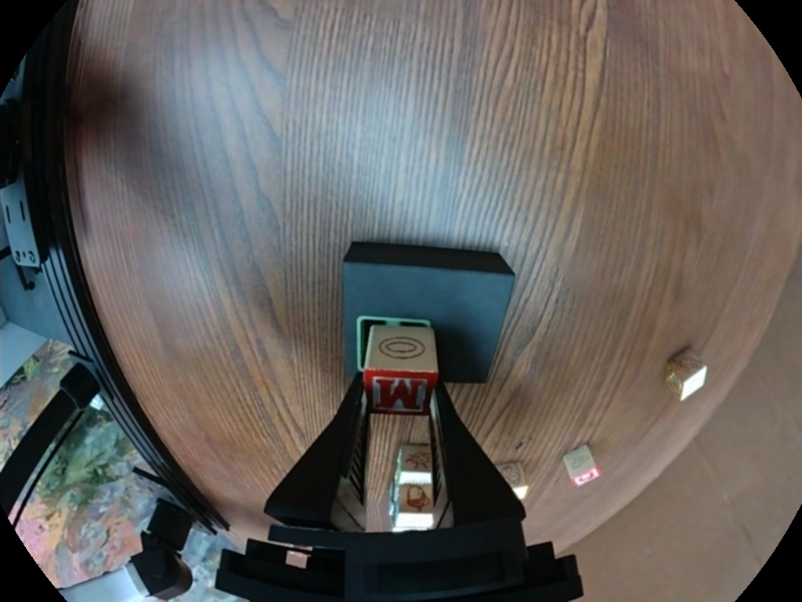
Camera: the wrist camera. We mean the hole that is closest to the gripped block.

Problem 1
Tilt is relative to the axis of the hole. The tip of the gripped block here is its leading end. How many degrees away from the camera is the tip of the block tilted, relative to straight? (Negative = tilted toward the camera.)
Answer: -4°
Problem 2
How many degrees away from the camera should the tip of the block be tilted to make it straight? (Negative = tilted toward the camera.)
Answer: 4°
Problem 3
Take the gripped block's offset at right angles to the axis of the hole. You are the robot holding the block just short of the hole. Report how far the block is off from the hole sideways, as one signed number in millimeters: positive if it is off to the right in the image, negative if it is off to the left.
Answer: +4.6 mm
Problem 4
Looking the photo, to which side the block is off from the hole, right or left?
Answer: Right
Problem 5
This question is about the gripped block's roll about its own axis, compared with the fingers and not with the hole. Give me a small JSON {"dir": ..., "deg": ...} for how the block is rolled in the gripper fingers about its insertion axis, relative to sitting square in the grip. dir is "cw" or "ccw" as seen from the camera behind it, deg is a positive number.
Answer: {"dir": "cw", "deg": 4}
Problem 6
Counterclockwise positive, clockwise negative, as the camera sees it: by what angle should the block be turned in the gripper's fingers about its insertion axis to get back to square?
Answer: 4°
